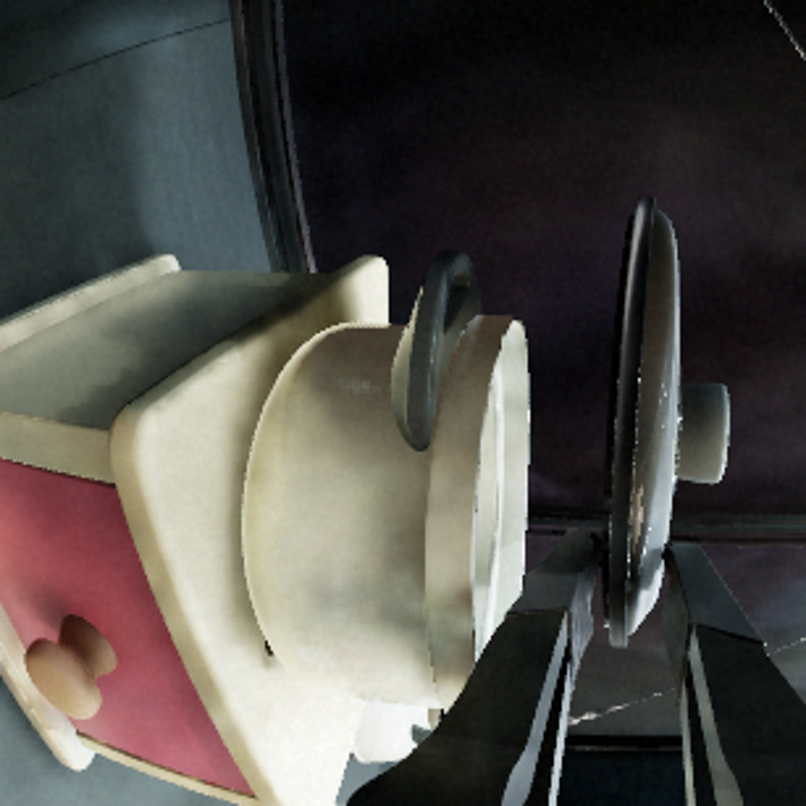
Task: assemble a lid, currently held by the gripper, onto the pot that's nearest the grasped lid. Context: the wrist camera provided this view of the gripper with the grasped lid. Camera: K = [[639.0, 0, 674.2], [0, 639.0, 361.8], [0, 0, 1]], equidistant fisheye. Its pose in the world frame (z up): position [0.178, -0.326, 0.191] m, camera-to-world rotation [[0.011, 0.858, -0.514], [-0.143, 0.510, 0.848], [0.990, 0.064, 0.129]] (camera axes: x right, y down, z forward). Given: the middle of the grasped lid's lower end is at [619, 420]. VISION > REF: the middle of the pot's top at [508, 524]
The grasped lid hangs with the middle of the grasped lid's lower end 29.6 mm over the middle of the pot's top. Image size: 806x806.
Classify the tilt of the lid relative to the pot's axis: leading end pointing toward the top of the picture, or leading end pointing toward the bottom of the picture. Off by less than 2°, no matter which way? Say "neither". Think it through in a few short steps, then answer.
Leading end at [619, 420]
20 mm back along its center line: [693, 424]
If it were straight, that would be at [692, 424]
The difference has a component of 0.9 px toward the bottom of the picture
At about 3.63 px/mm, that's 0.9 / 3.63 = 0.2 mm
Its rear end leans asin(0.2 / 20) = 1° that way, so its leading end points toward the top of the picture
=> neither
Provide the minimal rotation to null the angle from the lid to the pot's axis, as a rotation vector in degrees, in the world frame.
[-5, -3, 0]
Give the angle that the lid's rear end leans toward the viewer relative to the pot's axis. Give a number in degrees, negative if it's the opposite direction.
5
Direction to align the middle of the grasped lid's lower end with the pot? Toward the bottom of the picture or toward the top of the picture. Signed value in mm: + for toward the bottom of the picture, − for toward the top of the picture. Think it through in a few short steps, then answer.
Leading end at [619, 420], pot at [508, 524]
Gap along the axis ≈ 29.6 mm
Pushed straight on, it lands at [511, 413]
Its miss has a component of 110.5 px toward the top of the picture
Scale that way ≈ 3.61 px/mm
Offset = 110.5 / 3.61 = 30.6 mm
=> 30.6
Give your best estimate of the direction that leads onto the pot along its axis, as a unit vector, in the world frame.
[0.00, 0.00, -1.00]
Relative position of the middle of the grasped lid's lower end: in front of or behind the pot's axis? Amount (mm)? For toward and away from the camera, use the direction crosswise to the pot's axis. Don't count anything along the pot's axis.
Unclear from this view: probably between 26.0 mm in front and 4.0 mm in front. A closer look or another angle would help.
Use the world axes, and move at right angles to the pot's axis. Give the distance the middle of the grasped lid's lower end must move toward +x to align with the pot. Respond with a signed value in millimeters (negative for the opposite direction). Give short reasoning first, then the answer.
Move toward the bottom of the picture ≈ 30.6 mm, along [0.94, 0.35, 0.00]
Move away from the viewer ≈ 7.8 mm, along [-0.35, 0.94, 0.00]
x: 30.6 × 0.94 + 7.8 × -0.35 = 26.0 mm
=> 26.0
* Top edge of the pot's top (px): [522, 321]
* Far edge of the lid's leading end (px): [625, 434]
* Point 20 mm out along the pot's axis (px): [579, 528]
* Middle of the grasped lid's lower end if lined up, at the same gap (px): [613, 530]
